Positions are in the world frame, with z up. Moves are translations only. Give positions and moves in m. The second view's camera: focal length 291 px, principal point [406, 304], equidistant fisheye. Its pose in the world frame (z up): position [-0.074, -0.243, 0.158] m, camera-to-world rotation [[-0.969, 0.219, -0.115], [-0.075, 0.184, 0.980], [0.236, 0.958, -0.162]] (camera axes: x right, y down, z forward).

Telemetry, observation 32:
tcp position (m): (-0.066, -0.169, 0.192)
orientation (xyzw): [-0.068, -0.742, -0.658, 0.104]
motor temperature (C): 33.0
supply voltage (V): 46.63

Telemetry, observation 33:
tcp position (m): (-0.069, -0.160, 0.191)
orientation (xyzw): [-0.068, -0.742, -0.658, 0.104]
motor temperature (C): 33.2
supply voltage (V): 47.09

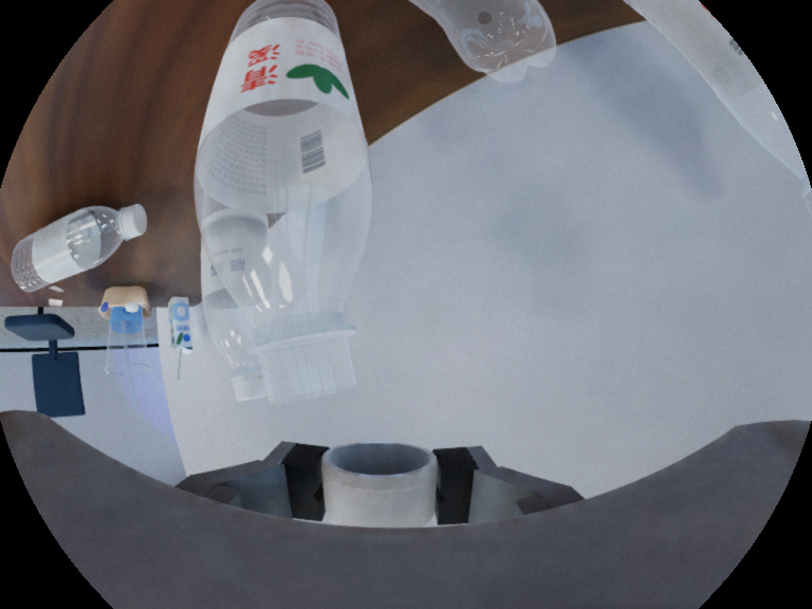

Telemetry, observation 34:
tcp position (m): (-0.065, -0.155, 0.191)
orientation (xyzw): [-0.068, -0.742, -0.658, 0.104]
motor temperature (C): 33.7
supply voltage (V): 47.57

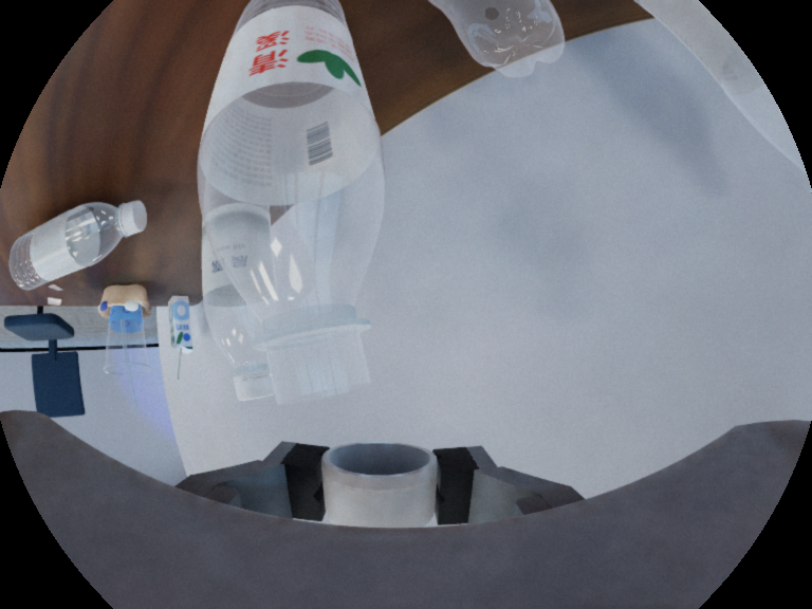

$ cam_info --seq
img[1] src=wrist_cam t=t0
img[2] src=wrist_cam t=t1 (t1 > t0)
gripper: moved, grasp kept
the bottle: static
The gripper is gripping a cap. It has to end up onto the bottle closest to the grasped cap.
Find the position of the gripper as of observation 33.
(-0.069, -0.160, 0.191)
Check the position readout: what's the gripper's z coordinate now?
0.191 m
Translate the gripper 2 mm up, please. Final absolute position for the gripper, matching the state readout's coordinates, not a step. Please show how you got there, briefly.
Now at (-0.065, -0.155, 0.191)
Move by (0.000, 0.000, 0.002)
x: -0.065 + 0.000 = -0.065
y: -0.155 + 0.000 = -0.155
z: 0.191 + 0.002 = 0.193
=> (-0.065, -0.155, 0.193)
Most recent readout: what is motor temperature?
33.7 C
